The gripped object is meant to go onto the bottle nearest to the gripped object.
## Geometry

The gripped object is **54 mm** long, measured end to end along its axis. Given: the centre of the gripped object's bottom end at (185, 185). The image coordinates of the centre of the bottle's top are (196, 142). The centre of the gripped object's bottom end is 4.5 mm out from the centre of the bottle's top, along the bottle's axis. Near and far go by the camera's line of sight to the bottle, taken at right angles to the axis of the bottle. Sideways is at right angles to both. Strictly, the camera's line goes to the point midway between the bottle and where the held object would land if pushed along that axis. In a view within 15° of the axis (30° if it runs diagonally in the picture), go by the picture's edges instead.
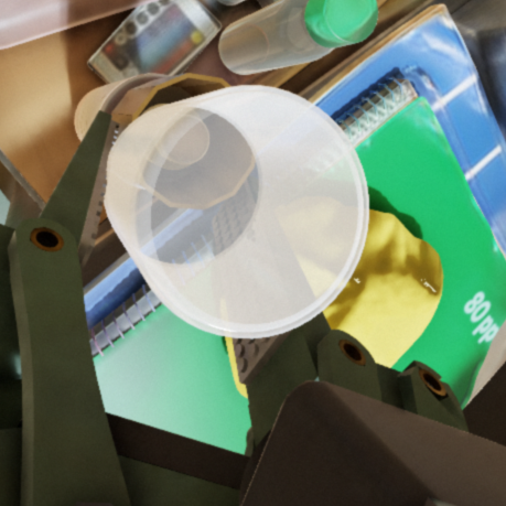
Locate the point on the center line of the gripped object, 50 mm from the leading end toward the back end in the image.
(251, 210)
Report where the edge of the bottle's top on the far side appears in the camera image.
(254, 166)
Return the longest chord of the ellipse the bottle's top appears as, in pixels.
136 px
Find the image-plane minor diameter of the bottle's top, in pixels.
128 px
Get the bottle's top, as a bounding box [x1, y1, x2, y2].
[129, 73, 258, 209]
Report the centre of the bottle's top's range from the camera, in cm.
14.1 cm
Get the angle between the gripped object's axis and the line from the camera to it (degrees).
15°
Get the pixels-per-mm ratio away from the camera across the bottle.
3.2
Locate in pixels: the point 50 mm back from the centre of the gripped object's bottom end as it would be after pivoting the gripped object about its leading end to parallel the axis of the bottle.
(263, 229)
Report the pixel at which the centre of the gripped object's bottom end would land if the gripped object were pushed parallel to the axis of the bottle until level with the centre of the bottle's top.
(180, 182)
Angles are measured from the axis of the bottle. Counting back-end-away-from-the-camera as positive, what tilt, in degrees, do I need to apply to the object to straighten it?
4 degrees
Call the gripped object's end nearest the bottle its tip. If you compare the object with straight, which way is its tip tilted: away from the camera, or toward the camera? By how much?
Away from the camera, 4 degrees
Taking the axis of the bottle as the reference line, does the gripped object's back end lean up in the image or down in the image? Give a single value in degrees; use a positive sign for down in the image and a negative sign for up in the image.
-3
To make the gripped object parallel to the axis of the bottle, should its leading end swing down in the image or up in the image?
Up
